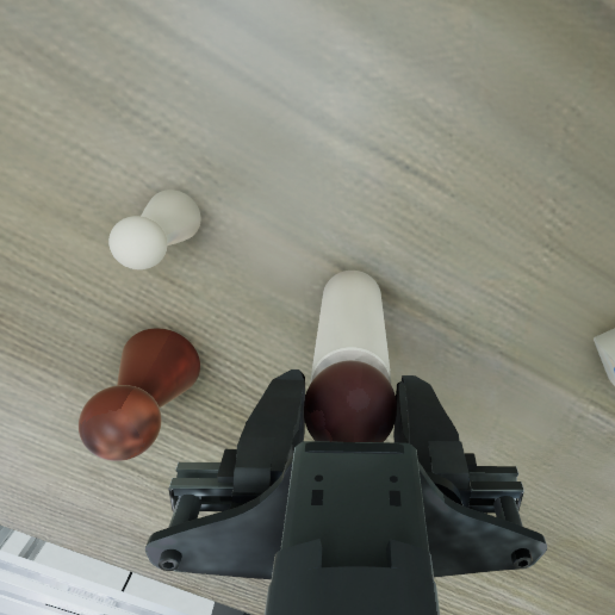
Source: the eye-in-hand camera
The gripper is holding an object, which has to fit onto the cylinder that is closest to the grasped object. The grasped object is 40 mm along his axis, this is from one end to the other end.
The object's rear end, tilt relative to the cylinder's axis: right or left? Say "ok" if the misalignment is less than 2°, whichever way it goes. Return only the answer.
ok

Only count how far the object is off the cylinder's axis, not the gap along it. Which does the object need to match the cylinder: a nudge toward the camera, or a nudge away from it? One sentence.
It needs a nudge toward the camera.

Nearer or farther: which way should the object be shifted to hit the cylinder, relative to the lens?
Nearer

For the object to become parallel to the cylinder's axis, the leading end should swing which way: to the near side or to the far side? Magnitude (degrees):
1° to the near side
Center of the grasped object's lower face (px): (350, 394)
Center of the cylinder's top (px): (351, 385)
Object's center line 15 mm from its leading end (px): (350, 416)
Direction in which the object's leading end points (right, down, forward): [-0.07, -0.37, 0.93]

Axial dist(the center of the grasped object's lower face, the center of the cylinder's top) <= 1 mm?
Yes
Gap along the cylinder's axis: 0.8 mm
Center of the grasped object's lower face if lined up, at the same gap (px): (351, 387)
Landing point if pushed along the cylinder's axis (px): (350, 393)
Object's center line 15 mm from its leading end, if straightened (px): (350, 417)
